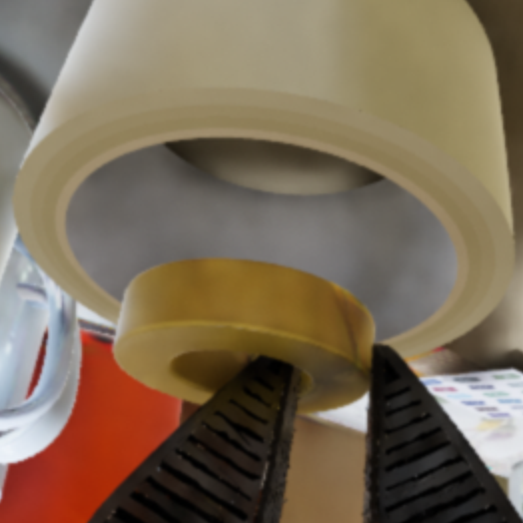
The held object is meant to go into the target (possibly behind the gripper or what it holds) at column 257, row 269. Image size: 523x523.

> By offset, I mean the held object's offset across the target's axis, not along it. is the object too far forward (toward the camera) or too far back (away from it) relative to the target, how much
too far back, 2 mm

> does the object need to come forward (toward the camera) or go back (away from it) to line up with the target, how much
forward, 2 mm

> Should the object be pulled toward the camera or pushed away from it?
pulled

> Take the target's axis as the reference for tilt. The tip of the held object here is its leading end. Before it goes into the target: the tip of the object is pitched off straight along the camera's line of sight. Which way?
Toward the lens

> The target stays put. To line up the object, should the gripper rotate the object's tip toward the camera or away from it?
Rotate the tip 3° away from the camera.
